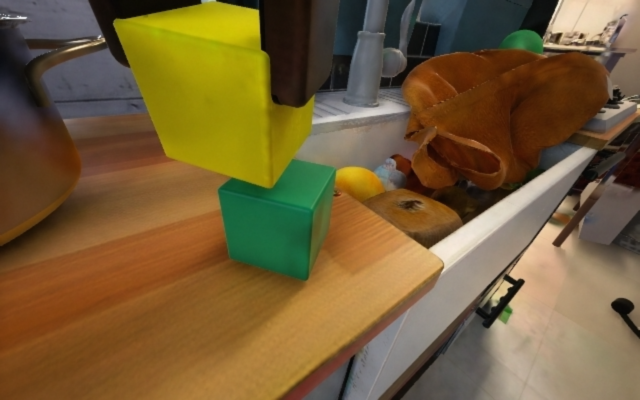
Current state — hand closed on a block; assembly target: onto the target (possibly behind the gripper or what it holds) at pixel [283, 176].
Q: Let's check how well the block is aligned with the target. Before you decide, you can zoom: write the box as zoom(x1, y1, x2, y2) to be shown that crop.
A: zoom(60, 0, 420, 360)
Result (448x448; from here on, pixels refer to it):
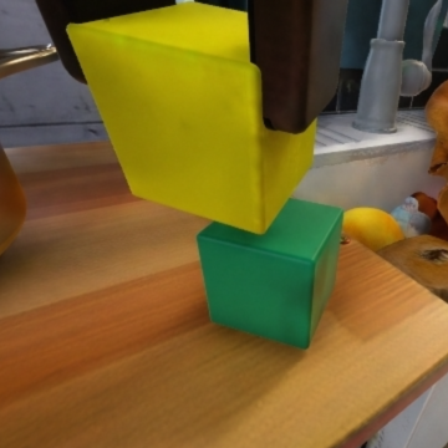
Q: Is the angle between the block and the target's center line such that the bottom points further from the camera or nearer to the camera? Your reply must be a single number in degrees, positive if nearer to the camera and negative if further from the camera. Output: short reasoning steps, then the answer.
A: If it were straight, the block would be seen about 69° from end-on
It's seen about 56° from end-on
Its tail end leans 69 - 56 = 13° nearer to the camera, so its bottom points further from the camera
=> -13
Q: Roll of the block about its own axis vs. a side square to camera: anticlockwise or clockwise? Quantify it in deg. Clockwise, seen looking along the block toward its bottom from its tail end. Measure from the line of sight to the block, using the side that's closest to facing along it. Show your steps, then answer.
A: Across its bottom, its midline runs from [176, 163] to [292, 196]
Square to the camera, that would run from [162, 183] to [295, 176]
So it's rolled about 33° clockwise
=> 33 degrees clockwise
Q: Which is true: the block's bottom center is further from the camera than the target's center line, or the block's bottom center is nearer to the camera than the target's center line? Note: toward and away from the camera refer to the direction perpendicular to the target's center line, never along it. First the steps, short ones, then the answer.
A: Bottom at [232, 179], target at [277, 219]
Gap along the axis ≈ 11.1 mm
Pushed straight on, it lands at [236, 222]
Its miss has a component of 1.9 px nearer to the camera
Scale that way ≈ 1.9 px/mm
Offset = 1.9 / 1.9 = 1.0 mm
=> nearer
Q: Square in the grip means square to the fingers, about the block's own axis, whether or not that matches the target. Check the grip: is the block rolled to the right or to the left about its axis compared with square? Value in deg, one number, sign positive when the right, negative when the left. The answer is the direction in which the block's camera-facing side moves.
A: -1
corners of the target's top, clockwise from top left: [193, 234], [252, 189], [344, 207], [313, 262]
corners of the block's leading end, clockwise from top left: [130, 197], [210, 137], [313, 165], [263, 238]
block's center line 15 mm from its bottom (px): [224, 113]
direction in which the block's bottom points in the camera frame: [-0.11, 0.69, 0.71]
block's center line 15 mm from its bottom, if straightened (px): [226, 108]
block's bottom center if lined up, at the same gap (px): [277, 177]
